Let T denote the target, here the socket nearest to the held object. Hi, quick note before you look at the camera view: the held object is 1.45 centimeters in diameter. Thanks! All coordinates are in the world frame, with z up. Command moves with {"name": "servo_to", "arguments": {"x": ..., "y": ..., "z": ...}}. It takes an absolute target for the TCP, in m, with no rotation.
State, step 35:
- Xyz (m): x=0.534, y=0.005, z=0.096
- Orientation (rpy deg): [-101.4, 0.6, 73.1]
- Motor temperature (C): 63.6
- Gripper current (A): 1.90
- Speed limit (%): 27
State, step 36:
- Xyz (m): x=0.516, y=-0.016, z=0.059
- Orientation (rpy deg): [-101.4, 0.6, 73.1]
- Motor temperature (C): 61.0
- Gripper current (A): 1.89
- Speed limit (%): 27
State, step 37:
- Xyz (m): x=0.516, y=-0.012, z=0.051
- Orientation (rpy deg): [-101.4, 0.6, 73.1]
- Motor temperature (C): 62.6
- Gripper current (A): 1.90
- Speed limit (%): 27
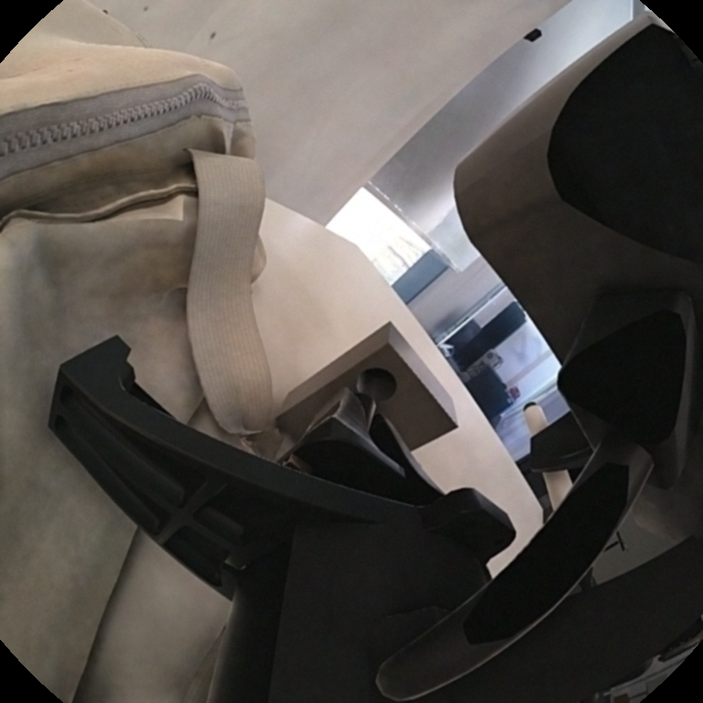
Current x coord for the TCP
0.516 m
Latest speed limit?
27%
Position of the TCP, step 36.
x=0.516, y=-0.016, z=0.059
